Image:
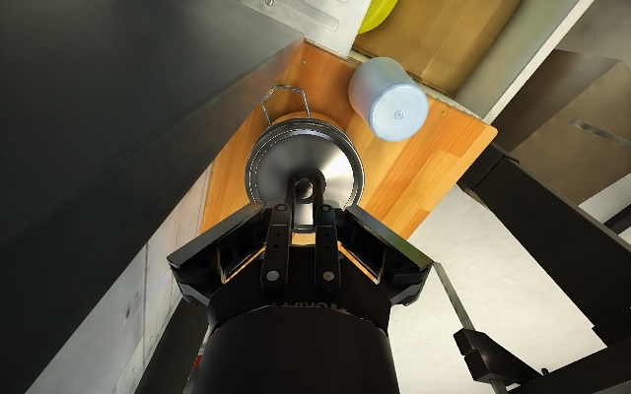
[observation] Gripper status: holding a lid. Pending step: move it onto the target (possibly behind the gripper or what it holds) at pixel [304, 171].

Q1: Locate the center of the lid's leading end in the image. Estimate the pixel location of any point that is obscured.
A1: (304, 182)

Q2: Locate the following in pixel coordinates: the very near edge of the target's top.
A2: (306, 117)

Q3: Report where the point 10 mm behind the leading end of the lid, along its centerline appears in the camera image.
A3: (304, 187)

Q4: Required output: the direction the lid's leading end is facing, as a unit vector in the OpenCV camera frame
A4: [-0.01, -0.44, 0.90]

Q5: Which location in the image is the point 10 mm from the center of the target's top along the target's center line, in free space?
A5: (304, 177)

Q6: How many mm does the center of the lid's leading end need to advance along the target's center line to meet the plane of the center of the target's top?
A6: 17.7 mm

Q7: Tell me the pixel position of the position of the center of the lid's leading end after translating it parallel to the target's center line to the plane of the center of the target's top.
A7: (305, 172)

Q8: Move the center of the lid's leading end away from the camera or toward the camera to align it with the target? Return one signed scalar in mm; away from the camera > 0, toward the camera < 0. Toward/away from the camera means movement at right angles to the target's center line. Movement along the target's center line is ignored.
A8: -0.3

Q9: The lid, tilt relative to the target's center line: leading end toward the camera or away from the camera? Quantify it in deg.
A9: Away, 10°

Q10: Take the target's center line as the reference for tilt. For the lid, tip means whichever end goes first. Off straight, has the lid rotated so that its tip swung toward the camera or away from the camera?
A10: Away from the camera
